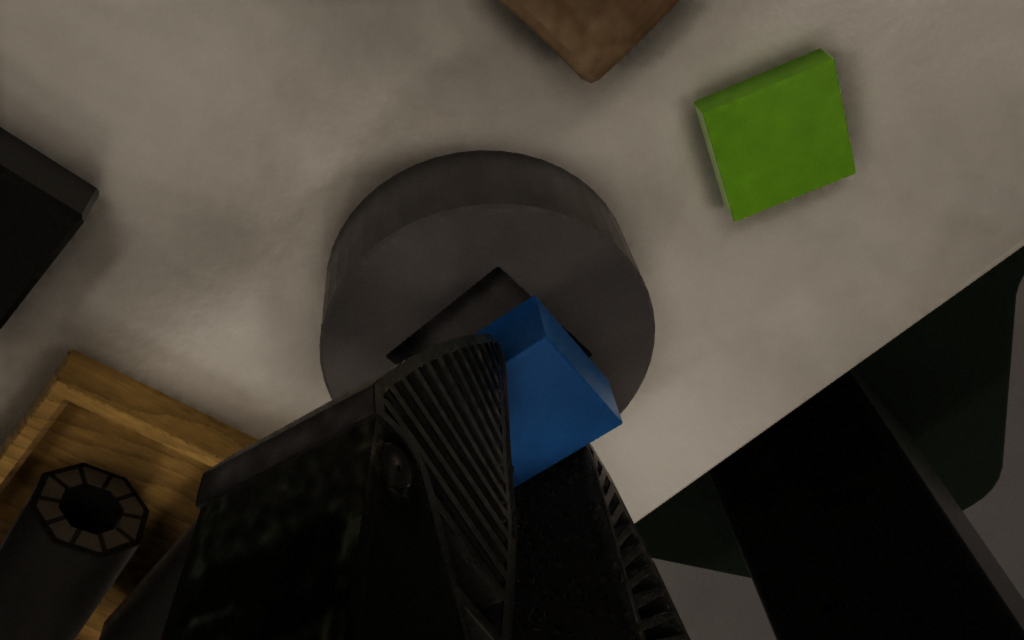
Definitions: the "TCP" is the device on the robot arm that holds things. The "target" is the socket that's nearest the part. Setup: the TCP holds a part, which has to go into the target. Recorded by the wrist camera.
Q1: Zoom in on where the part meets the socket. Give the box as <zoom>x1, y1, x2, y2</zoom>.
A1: <zoom>370, 180, 800, 610</zoom>
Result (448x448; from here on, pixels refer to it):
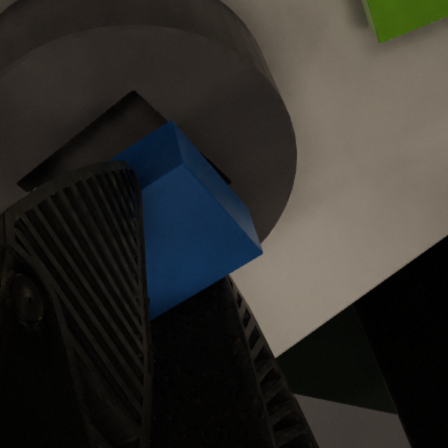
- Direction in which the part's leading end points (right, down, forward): [-0.13, -0.57, 0.81]
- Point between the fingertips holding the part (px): (139,220)
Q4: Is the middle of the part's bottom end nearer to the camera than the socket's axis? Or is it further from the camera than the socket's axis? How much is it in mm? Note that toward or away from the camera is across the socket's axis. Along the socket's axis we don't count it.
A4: 0 mm
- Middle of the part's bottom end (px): (152,202)
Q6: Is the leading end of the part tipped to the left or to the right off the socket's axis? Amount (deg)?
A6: 1 degree left
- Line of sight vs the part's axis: 39 degrees
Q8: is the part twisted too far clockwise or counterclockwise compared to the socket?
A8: clockwise
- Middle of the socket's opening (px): (125,182)
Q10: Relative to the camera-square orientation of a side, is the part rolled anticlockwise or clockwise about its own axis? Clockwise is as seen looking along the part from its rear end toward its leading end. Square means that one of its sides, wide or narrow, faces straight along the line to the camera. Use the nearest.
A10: Anticlockwise
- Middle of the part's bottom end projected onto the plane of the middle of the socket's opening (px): (147,178)
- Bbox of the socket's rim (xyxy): [15, 89, 232, 265]
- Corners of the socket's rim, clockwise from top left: (15,183), (133,89), (232,182), (119,265)
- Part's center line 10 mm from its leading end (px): (160,241)
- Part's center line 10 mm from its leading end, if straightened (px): (160,241)
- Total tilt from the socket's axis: 1 degree
